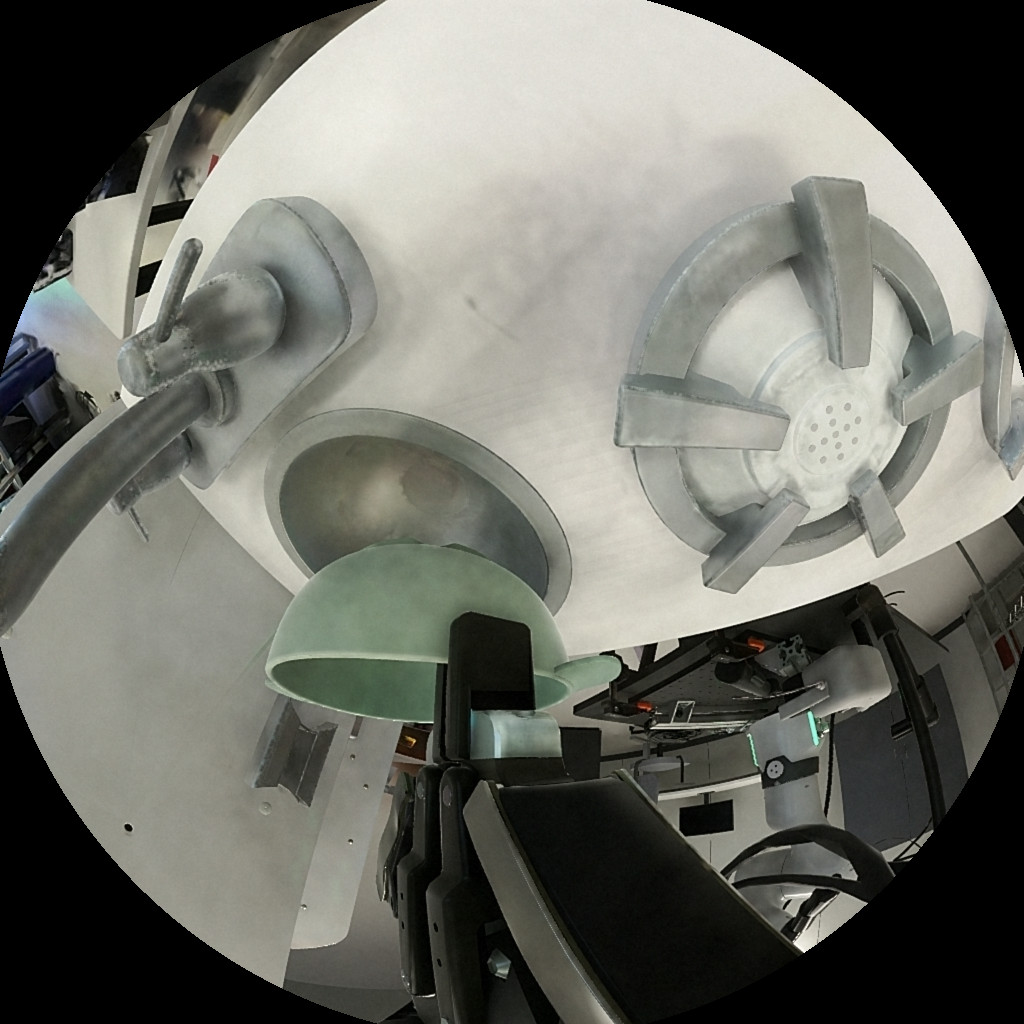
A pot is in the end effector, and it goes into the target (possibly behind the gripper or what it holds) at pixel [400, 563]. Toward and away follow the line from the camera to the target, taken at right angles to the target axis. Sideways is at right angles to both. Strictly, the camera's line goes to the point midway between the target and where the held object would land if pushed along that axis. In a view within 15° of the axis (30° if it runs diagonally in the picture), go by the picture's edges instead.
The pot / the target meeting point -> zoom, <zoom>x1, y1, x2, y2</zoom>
<zoom>70, 270, 680, 880</zoom>
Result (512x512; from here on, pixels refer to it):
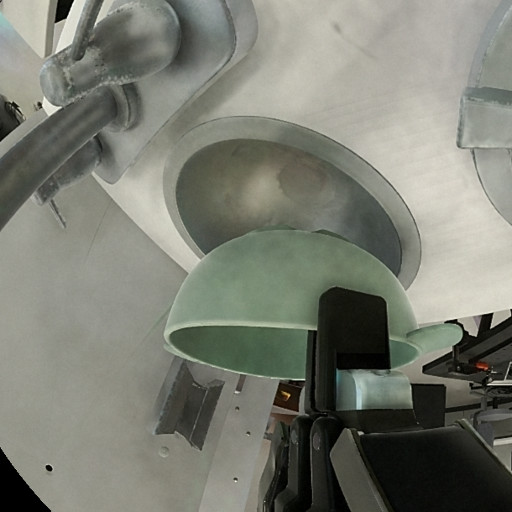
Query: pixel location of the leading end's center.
(297, 263)
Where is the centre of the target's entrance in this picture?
(277, 246)
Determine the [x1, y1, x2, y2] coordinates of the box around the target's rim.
[175, 139, 400, 309]
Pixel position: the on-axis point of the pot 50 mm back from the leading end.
(293, 353)
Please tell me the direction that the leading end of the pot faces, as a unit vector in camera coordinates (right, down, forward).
[-0.07, -0.75, 0.65]
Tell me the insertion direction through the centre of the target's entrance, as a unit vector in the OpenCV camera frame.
[0.15, -0.66, 0.73]
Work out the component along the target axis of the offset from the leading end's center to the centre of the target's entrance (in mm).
10.6 mm
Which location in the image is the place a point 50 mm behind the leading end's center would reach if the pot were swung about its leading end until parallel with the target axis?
(267, 346)
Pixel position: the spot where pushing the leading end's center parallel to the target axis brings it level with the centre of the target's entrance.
(303, 248)
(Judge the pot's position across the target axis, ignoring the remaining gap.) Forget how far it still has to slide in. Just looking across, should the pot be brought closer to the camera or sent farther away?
farther away
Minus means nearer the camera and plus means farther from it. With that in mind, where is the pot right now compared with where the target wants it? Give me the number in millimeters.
-8.3 mm
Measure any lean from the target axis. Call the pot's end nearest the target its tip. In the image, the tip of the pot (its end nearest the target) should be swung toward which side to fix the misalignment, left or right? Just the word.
right
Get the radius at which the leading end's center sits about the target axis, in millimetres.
16.6 mm
